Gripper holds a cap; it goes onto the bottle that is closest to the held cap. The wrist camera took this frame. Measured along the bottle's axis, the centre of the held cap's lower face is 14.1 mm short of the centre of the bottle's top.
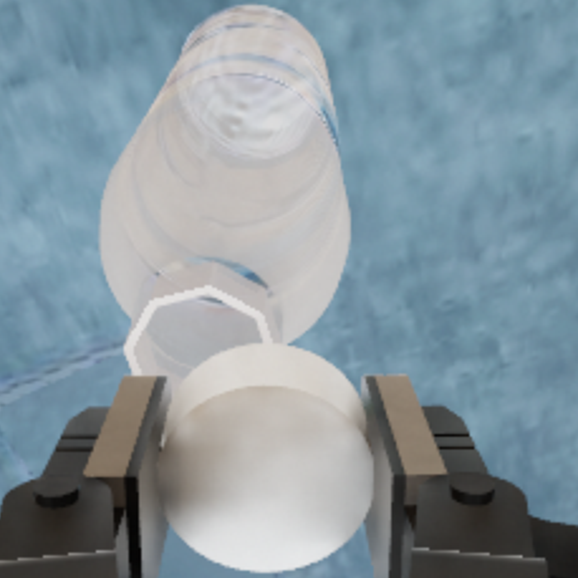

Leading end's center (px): [266, 434]
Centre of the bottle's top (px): [201, 357]
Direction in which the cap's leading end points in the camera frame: [-0.02, -0.40, 0.91]
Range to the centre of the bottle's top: 16.5 cm
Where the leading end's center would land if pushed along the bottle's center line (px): [268, 391]
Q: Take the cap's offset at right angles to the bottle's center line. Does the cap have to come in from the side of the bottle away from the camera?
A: Yes
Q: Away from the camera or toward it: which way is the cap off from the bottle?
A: away
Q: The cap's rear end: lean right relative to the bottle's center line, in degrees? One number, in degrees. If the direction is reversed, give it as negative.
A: 1
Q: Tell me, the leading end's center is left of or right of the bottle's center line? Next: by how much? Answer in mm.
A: Right, 11.3 mm
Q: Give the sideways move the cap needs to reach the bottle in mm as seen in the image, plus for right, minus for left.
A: -11.3 mm
